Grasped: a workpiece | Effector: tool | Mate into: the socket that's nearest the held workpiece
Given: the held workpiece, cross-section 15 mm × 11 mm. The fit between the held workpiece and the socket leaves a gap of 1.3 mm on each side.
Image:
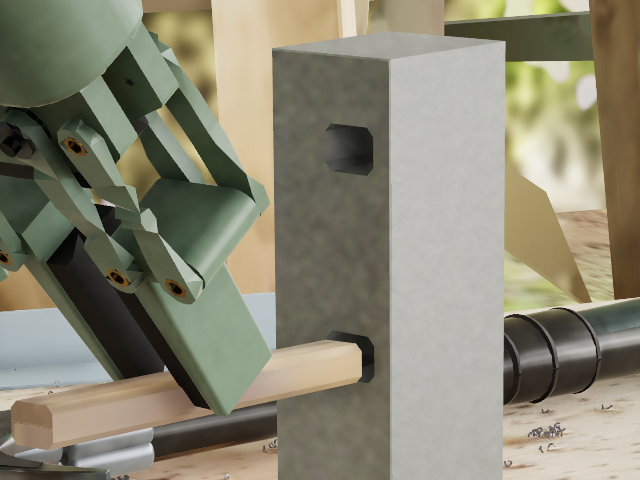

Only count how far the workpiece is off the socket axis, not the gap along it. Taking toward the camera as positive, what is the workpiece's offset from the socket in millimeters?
2.0 mm
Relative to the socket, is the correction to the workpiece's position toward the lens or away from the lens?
Away from the lens
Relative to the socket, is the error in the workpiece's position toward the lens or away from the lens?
Toward the lens
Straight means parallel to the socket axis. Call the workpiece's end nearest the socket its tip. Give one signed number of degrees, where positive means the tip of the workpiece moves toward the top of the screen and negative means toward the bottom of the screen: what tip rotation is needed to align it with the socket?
3
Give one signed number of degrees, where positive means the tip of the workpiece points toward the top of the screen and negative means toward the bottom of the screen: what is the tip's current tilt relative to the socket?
-3
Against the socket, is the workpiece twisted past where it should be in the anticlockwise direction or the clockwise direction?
anticlockwise
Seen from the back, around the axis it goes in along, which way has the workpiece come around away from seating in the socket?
Counterclockwise
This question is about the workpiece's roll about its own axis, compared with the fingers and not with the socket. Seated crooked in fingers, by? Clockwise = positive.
-3°
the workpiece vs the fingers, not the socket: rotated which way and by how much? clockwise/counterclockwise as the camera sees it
counterclockwise, 3°
